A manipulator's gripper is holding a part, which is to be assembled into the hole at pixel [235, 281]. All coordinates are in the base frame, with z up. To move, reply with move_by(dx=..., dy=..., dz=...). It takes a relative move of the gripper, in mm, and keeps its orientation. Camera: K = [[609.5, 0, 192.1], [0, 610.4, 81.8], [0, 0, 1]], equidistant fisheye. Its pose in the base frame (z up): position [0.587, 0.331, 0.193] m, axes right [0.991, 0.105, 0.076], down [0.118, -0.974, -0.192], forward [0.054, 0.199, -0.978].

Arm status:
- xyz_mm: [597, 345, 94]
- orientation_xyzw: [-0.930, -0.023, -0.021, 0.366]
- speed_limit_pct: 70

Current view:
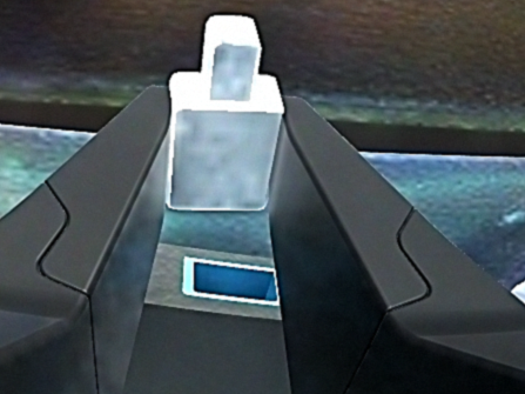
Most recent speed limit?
70%

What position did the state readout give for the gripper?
[597, 345, 94]

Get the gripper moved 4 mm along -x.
move_by(dx=-4, dy=0, dz=0)
